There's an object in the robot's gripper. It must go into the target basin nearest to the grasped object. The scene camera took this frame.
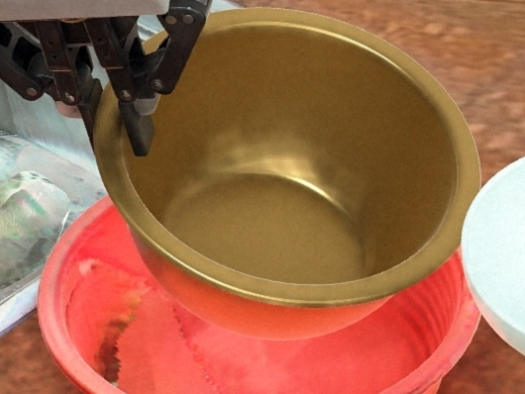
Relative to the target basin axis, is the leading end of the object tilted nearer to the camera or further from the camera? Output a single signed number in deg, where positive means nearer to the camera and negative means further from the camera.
-12
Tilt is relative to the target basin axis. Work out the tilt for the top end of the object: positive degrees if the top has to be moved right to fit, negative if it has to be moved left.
-11°
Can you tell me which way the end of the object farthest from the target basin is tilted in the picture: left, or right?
Right
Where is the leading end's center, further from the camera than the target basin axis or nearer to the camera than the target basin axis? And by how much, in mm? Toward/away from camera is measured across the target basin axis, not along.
0.5 mm nearer
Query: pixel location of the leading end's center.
[261, 254]
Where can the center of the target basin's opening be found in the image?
[260, 280]
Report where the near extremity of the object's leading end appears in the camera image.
[261, 336]
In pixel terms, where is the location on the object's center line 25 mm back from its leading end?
[269, 224]
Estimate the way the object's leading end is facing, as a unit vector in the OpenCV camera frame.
[-0.17, 0.65, 0.74]
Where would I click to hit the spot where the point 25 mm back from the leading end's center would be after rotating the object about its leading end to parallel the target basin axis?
[259, 217]
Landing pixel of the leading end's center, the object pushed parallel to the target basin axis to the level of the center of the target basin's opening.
[262, 280]
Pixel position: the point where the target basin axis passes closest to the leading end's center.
[258, 254]
